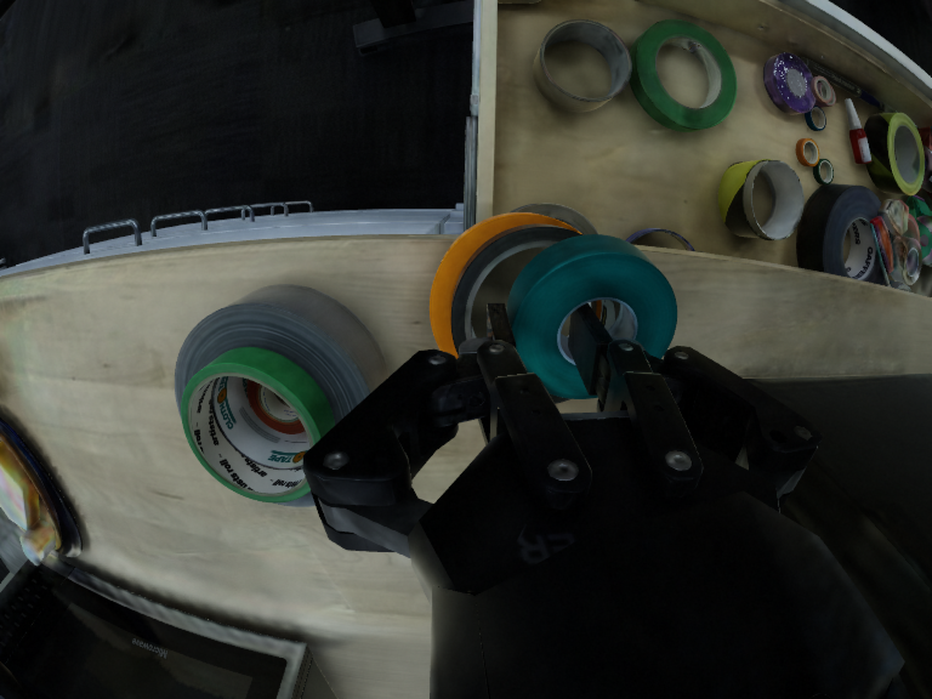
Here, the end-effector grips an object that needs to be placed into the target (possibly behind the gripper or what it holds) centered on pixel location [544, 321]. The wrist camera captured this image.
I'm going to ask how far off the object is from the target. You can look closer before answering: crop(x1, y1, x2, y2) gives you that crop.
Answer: crop(370, 120, 740, 490)
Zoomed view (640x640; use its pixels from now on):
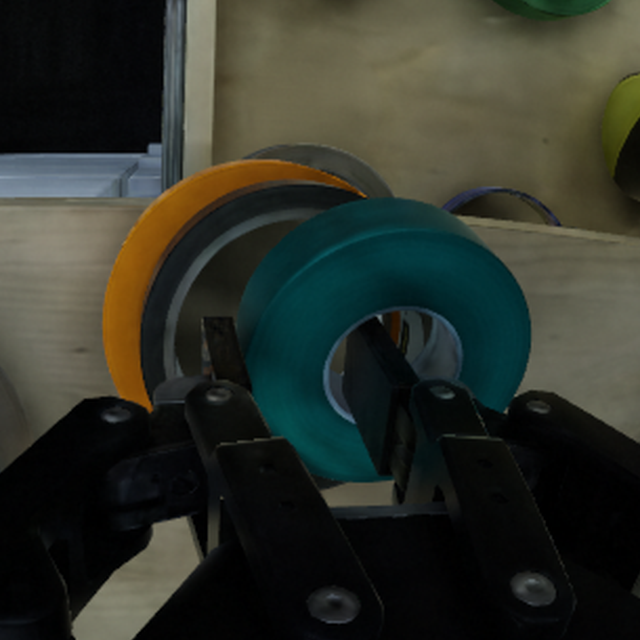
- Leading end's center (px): (373, 328)
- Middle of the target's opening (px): (301, 348)
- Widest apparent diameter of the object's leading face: 274 px
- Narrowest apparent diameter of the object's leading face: 230 px
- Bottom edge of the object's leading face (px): (352, 437)
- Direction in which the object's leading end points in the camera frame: [-0.02, -0.59, 0.81]
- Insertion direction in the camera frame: [0.00, -0.35, 0.94]
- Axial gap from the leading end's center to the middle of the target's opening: 22 mm
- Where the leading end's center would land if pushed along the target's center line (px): (353, 308)
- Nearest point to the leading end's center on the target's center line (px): (316, 373)

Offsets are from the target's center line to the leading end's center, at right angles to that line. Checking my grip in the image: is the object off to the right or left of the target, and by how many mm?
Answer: Right, 15 mm

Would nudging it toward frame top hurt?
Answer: Yes

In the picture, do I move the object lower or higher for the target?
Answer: Move it lower in the picture.

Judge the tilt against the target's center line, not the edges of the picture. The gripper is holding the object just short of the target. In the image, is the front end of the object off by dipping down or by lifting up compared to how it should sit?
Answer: up

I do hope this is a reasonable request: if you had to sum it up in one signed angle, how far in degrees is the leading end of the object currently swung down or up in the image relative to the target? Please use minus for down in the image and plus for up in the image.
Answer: +15°
